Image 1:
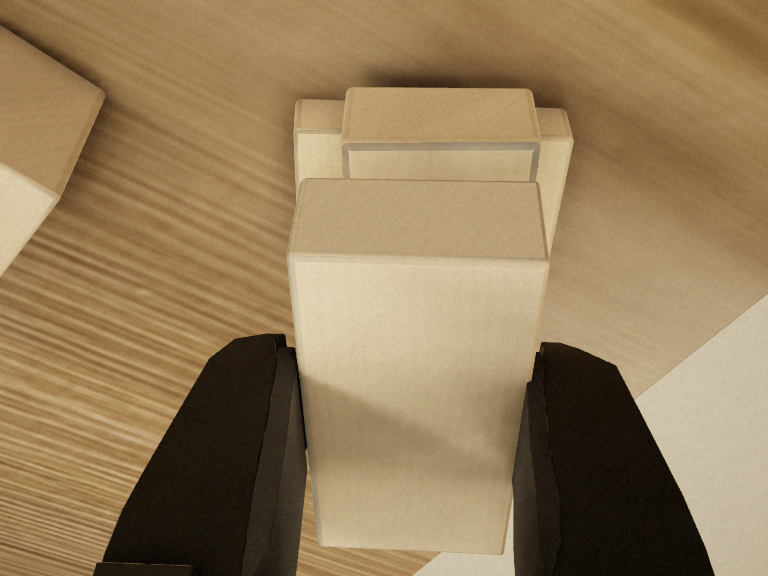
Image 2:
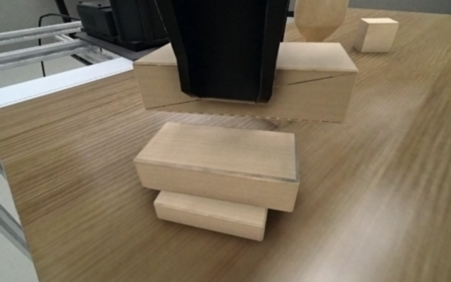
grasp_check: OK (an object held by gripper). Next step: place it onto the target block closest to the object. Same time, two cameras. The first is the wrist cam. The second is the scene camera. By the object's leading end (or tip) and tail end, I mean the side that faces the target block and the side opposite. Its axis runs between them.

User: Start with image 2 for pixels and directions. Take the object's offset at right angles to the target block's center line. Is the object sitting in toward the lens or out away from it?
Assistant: out
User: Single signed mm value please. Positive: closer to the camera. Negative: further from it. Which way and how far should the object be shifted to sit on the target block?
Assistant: 2
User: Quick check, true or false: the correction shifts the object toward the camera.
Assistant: True
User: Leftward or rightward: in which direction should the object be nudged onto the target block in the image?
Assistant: Leftward
